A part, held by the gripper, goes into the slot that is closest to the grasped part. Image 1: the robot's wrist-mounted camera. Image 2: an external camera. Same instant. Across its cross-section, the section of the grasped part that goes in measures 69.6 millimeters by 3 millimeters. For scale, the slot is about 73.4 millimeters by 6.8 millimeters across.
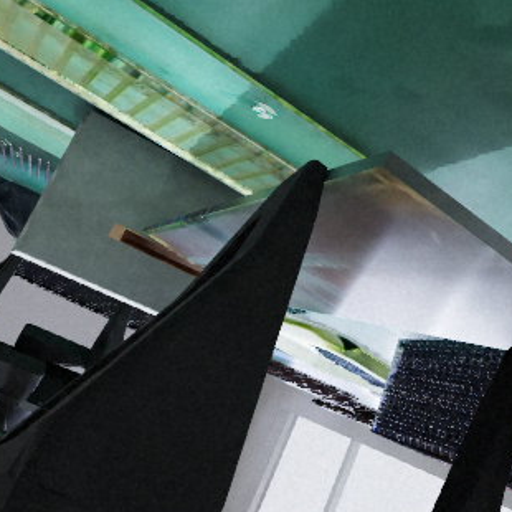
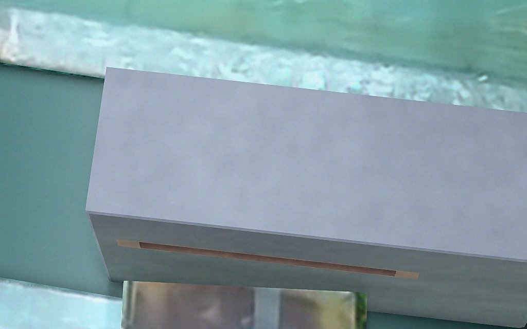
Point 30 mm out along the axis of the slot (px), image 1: (202, 264)
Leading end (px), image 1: (199, 264)
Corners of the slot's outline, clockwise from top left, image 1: (125, 228), (244, 286), (239, 297), (120, 240)
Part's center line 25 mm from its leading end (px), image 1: (210, 264)
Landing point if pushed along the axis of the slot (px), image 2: (249, 259)
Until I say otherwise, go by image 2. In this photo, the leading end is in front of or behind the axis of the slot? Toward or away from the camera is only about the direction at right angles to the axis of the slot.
Behind
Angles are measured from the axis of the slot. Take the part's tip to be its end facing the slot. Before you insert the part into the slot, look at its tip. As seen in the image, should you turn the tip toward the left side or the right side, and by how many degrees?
The right side, 4 degrees
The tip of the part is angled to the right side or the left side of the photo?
It is angled to the left side.
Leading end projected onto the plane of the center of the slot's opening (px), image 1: (195, 264)
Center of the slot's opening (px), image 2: (267, 259)
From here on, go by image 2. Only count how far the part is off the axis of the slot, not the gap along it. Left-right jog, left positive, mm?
-5.2 mm
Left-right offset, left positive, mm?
5.2 mm
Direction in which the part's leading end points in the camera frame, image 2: [0.04, -0.94, 0.34]
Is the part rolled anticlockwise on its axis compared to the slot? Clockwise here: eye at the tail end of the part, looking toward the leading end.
No
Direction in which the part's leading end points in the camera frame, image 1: [-0.38, 0.05, 0.92]
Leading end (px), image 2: (245, 285)
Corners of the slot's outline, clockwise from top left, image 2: (139, 241), (396, 270), (394, 276), (140, 247)
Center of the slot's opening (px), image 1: (185, 264)
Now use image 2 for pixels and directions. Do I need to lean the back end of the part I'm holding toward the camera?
No.
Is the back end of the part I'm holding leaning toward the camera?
Yes.
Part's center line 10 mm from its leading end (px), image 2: (244, 319)
